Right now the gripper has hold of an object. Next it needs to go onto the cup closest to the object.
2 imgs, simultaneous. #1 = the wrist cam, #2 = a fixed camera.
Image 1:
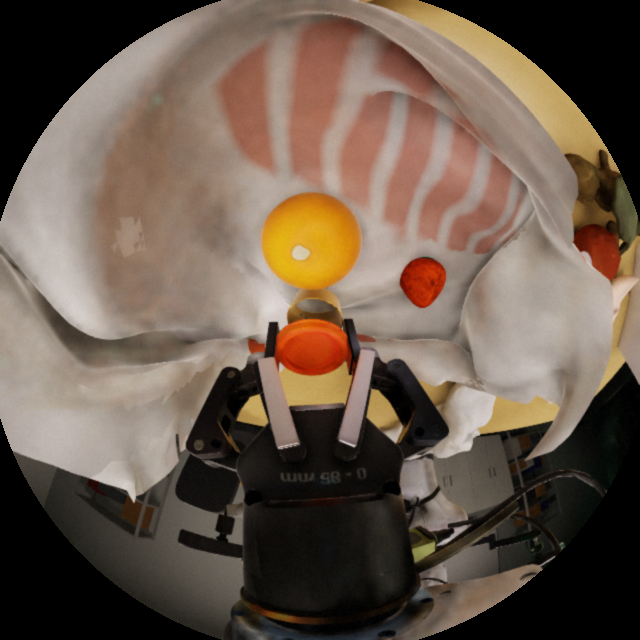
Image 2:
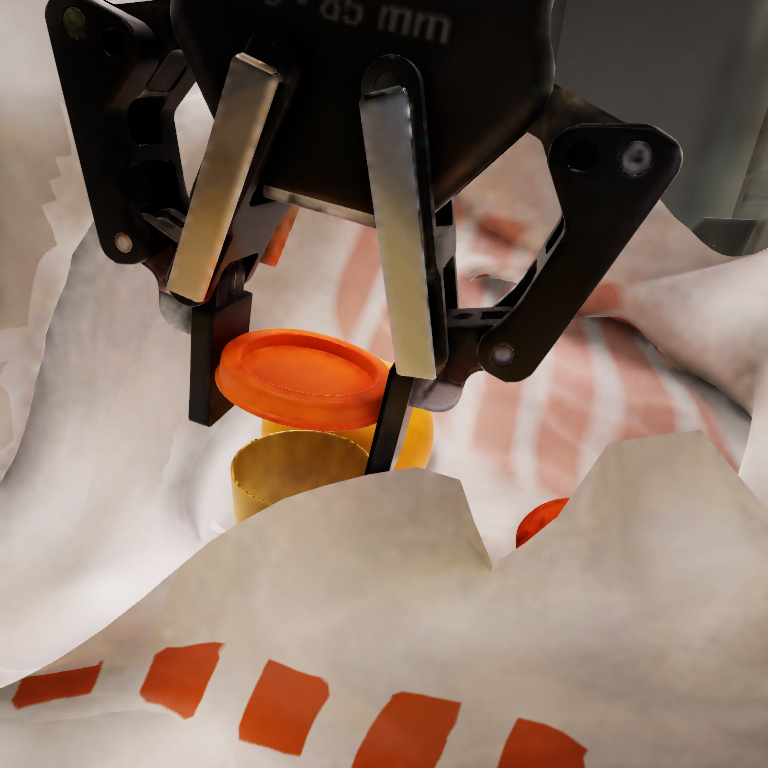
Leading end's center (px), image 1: [312, 346]
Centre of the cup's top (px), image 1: [314, 321]
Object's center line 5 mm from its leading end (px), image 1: [312, 351]
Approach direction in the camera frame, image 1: [0.08, -0.63, 0.77]
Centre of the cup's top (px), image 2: [304, 464]
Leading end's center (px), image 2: [306, 385]
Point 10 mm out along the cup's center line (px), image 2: [304, 436]
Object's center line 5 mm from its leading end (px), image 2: [309, 369]
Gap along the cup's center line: 28 mm
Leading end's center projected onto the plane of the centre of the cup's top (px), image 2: [305, 465]
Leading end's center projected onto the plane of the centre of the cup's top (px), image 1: [315, 321]
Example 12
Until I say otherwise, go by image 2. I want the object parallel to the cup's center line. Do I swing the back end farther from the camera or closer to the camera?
Farther
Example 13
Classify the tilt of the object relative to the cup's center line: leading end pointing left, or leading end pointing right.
Left
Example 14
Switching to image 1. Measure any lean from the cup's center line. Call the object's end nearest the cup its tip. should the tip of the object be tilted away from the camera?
no
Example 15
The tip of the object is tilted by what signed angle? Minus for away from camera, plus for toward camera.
-2°
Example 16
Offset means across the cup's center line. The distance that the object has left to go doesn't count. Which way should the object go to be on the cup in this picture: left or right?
left
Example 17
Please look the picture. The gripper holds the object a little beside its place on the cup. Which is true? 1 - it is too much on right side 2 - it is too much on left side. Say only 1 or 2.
1
